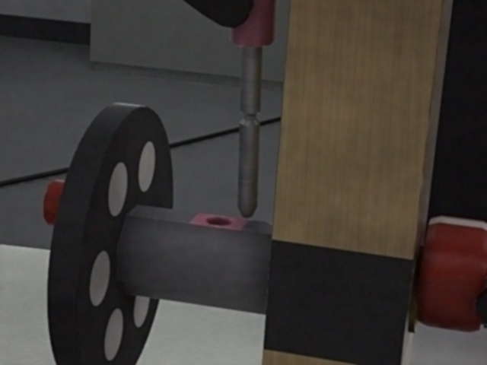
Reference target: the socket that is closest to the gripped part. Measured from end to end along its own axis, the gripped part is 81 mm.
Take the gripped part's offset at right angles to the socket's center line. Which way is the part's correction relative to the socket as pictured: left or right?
Left

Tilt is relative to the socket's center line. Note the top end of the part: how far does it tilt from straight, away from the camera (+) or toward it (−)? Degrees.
-7°

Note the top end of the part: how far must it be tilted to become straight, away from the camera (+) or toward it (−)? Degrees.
7°

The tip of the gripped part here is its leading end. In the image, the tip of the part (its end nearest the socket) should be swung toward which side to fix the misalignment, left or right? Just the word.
left

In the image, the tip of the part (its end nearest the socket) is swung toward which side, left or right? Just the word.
right

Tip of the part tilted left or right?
Right
